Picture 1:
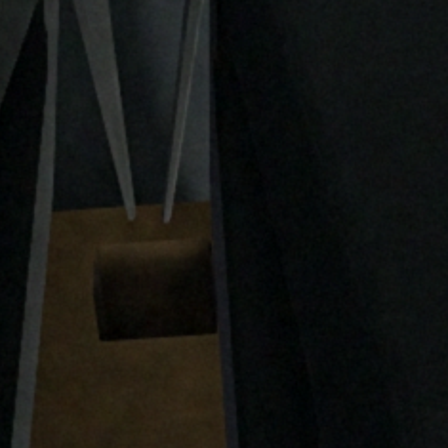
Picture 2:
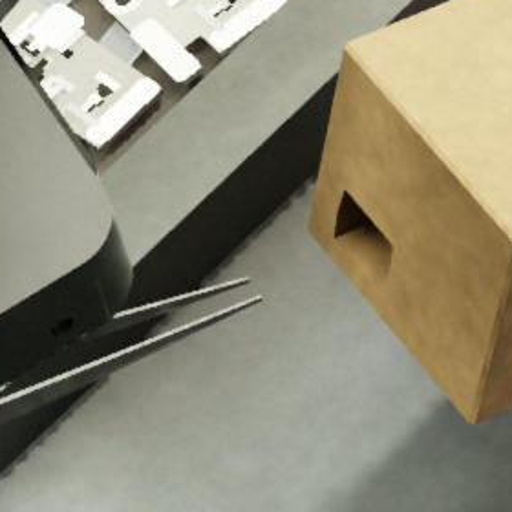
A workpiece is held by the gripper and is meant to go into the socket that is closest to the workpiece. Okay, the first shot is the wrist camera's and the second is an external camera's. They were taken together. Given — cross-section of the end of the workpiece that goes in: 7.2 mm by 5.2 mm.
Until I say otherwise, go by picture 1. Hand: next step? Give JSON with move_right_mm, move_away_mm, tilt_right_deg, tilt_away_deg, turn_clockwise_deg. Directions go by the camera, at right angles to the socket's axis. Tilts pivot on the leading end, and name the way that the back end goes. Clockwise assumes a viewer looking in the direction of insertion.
{"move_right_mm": 0.0, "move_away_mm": 0.0, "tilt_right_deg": -1, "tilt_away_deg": 2, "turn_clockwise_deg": -9}
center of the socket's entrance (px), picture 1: (155, 288)
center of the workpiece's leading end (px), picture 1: (148, 216)
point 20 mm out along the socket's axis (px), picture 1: (147, 201)
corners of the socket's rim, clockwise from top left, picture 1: (90, 245), (213, 237), (221, 333), (95, 341)
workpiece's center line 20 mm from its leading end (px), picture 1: (146, 123)
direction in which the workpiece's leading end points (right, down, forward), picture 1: [0.06, 0.45, 0.89]
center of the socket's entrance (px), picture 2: (363, 241)
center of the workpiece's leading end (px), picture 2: (254, 288)
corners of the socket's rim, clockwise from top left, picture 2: (342, 186), (394, 247), (383, 297), (332, 236)
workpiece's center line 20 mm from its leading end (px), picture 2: (121, 339)
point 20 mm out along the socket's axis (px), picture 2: (234, 297)
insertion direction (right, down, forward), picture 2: [0.82, -0.33, 0.47]
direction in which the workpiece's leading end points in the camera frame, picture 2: [0.82, -0.29, 0.49]
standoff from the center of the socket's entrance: 17 mm
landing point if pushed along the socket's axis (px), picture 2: (363, 241)
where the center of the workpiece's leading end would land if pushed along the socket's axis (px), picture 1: (155, 289)
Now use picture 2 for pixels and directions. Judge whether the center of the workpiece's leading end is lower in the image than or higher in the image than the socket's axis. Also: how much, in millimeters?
0 mm
